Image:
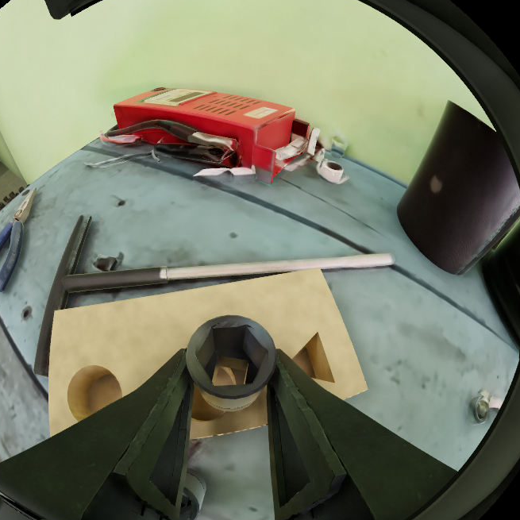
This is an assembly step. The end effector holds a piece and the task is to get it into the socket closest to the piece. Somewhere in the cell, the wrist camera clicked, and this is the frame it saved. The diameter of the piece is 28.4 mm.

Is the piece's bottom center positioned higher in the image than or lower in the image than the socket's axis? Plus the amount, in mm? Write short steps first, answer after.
Bottom at (229, 381), socket at (200, 386)
Gap along the axis ≈ 4.3 mm
Pushed straight in, it lands at (229, 382)
Its miss has a component of 4.9 px up in the image
Scale that way ≈ 2.06 px/mm
Offset = 4.9 / 2.06 = 2.4 mm
Answer: Higher, 2.4 mm

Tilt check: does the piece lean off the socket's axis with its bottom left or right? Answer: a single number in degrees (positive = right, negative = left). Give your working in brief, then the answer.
Bottom at (229, 381)
30 mm back along its center line: (231, 361)
If it were straight, that would be at (230, 368)
The difference has a component of 0.3 px right
At about 2.98 px/mm, that's 0.3 / 2.98 = 0.1 mm
Its back end leans asin(0.1 / 30) = 0° that way
Answer: 0

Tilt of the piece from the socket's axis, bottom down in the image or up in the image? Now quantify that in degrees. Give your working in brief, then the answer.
Bottom at (229, 381)
30 mm back along its center line: (231, 361)
If it were straight, that would be at (230, 368)
The difference has a component of 7.5 px up in the image
At about 2.85 px/mm, that's 7.5 / 2.85 = 2.6 mm
Its back end leans asin(2.6 / 30) = 5° that way, so its bottom points down in the image
Answer: Down, 5°
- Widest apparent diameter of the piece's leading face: 63 px
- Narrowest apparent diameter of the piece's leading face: 59 px
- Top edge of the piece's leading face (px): (229, 352)
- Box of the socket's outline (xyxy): [164, 352, 236, 421]
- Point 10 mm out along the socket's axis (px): (197, 384)
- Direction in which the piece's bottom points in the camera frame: [-0.01, 0.63, 0.78]
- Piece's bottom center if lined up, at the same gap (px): (199, 385)
